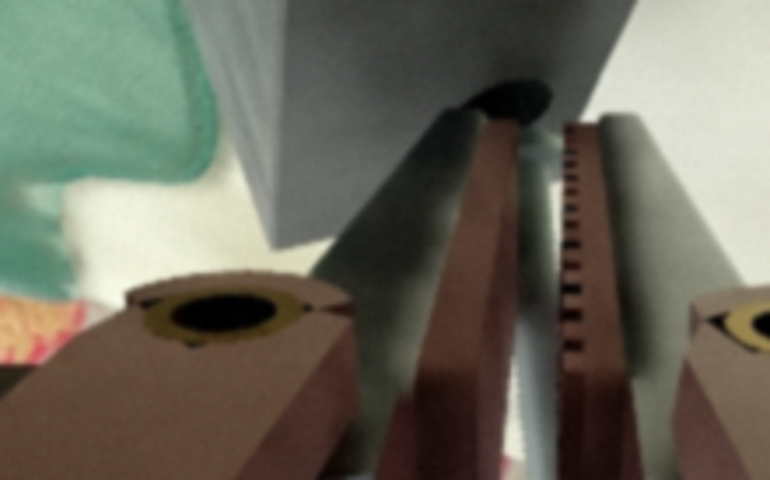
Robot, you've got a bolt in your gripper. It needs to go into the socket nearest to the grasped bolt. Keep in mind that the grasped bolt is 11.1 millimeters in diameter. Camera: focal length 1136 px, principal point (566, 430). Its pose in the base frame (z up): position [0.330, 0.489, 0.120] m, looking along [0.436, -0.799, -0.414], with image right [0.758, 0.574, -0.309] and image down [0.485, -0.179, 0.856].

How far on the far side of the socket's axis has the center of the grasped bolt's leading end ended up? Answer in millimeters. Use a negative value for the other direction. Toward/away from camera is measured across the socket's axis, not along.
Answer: -2
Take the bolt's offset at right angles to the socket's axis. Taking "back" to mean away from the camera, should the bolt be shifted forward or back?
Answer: back
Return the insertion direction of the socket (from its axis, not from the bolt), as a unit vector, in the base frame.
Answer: [-0.63, -0.20, -0.75]
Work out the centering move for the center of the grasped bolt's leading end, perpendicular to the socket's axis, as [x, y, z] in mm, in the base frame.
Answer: [1.2, -2.1, -0.4]
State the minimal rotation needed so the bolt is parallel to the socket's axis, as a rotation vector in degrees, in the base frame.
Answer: [-8, 12, 4]
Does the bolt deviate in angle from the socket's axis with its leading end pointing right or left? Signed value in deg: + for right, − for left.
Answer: 15
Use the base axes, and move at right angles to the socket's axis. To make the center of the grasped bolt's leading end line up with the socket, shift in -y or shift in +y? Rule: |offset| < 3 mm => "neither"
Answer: neither
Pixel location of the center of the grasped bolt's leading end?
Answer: (516, 139)
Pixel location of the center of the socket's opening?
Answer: (500, 113)
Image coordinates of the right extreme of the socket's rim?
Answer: (552, 91)
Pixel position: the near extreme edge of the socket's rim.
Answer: (489, 87)
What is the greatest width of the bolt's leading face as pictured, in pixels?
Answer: 96 px
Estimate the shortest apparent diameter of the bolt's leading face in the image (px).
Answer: 44 px
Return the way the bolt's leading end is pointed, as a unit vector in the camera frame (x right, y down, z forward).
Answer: [-0.12, -0.97, 0.20]
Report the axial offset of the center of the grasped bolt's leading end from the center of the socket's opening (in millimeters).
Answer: 5 mm
